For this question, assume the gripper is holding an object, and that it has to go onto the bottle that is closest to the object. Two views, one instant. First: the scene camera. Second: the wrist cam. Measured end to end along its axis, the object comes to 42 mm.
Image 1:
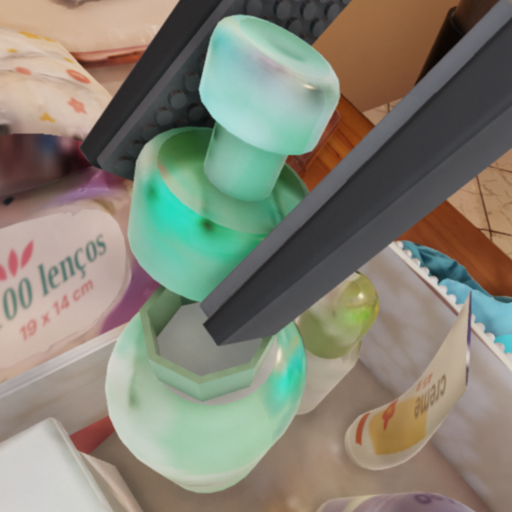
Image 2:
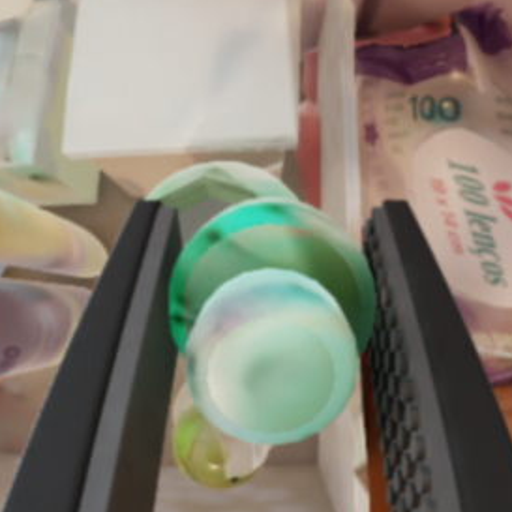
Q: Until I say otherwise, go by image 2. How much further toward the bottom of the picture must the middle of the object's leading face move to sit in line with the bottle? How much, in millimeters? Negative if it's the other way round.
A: -9
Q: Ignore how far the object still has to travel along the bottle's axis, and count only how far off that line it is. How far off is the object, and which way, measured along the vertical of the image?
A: 9 mm toward the bottom
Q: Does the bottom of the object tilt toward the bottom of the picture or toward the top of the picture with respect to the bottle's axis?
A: up
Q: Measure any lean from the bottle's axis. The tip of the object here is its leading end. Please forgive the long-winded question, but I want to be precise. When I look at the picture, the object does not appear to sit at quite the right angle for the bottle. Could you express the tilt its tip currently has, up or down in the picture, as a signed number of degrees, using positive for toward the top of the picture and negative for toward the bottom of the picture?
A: +15°
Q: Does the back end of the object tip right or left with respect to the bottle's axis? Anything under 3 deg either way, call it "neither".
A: neither
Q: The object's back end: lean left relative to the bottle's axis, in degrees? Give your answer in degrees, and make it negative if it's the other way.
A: +1
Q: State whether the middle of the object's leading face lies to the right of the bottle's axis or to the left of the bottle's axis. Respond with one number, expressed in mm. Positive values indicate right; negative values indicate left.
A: +13
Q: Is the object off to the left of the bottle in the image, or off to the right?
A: It's off to the right.
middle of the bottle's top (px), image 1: (211, 317)
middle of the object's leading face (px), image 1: (215, 242)
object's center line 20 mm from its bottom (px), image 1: (241, 170)
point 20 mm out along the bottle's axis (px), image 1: (209, 266)
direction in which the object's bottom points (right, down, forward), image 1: [-0.46, 0.58, 0.67]
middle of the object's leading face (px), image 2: (271, 285)
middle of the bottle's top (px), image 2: (208, 243)
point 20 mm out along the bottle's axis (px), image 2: (195, 228)
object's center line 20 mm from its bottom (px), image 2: (271, 317)
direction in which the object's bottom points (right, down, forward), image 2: [0.04, -0.13, 0.99]
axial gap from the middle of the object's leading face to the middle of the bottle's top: 6 mm
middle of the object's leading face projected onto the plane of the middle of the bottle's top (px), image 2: (271, 286)
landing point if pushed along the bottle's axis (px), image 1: (215, 257)
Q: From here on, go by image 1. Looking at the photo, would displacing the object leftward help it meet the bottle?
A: Yes
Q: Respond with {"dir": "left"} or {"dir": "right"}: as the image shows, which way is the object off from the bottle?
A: {"dir": "right"}
